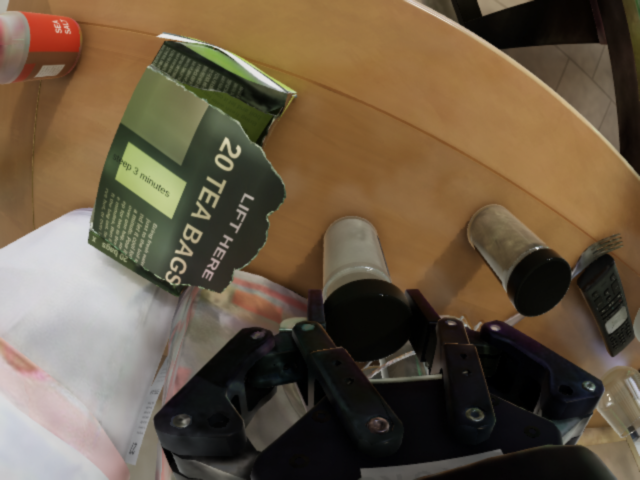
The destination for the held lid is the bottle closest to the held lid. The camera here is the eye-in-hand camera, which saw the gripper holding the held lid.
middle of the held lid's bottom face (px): (365, 315)
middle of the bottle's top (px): (358, 298)
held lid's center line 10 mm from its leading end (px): (367, 328)
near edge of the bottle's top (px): (354, 268)
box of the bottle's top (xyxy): [323, 268, 393, 324]
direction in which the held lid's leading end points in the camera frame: [-0.01, -0.46, 0.89]
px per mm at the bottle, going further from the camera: 1.3
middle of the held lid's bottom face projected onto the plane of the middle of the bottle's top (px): (360, 283)
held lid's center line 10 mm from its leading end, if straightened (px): (367, 328)
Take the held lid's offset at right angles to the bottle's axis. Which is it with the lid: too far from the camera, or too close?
Too close to the camera, 10.4 mm.
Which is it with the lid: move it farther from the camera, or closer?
Move it farther from the camera, 10.4 mm.
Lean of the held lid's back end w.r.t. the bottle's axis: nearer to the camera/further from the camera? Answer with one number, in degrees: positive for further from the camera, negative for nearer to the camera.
+0.4
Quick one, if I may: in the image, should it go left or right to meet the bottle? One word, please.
left
